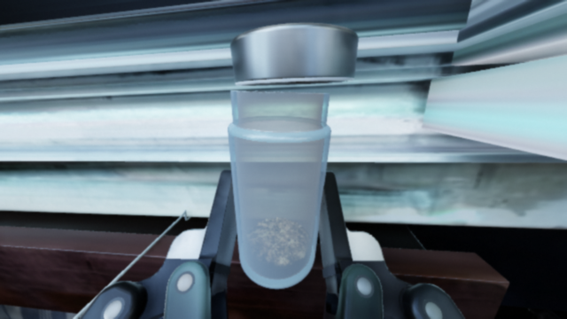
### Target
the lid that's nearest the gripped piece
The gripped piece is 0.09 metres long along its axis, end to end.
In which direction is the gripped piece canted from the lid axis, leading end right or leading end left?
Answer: Right
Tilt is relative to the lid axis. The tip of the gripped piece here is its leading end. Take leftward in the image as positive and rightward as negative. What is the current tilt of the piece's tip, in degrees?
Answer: -3°
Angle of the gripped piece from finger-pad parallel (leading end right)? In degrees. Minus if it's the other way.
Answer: 1
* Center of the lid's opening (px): (293, 83)
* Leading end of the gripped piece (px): (280, 91)
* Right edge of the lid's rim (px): (345, 81)
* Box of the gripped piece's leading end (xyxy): [230, 90, 329, 93]
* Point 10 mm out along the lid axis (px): (293, 109)
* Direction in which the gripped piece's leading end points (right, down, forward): [0.02, -0.93, -0.36]
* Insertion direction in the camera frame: [-0.04, -0.93, -0.37]
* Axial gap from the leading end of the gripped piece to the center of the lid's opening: 2.9 mm
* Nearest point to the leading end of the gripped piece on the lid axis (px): (293, 91)
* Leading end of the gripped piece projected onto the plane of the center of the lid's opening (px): (280, 83)
